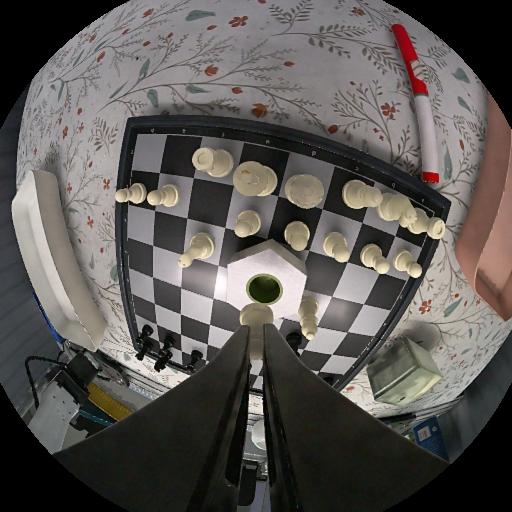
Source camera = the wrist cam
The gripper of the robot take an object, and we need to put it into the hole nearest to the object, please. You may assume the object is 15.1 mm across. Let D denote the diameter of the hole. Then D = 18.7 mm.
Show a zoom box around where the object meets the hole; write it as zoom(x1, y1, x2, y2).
zoom(180, 240, 320, 380)
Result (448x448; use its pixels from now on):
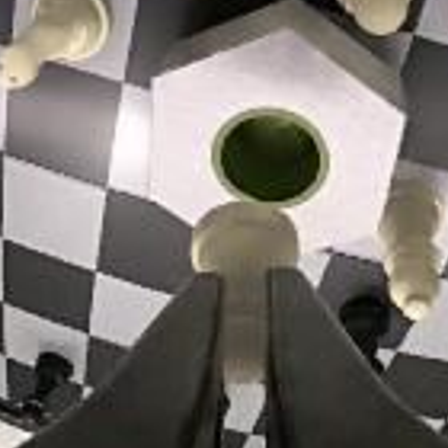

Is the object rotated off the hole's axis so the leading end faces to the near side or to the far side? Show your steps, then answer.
If it were straight, the object would be seen about 39° from end-on
It's seen about 45° from end-on
Its back end leans 45 - 39 = 6° to the far side, so its leading end points to the near side
=> Near side

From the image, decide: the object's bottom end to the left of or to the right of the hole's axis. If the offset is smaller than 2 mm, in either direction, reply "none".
none

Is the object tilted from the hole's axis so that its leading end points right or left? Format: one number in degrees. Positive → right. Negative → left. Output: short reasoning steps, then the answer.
Leading end at (245, 238)
20 mm back along its center line: (244, 352)
If it were straight, that would be at (220, 340)
The difference has a component of 26.0 px right
At about 8.47 px/mm, that's 26.0 / 8.47 = 3.1 mm
Its back end leans asin(3.1 / 20) = 9° that way, so its leading end points left
=> -9

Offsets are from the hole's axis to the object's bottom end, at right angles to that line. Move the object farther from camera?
Yes

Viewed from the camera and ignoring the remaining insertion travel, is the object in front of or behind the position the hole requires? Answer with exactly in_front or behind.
in_front

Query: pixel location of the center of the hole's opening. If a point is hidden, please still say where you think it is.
(269, 160)

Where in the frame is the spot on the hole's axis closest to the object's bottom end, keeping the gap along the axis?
(247, 261)

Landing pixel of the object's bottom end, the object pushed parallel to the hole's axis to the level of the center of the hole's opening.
(268, 140)
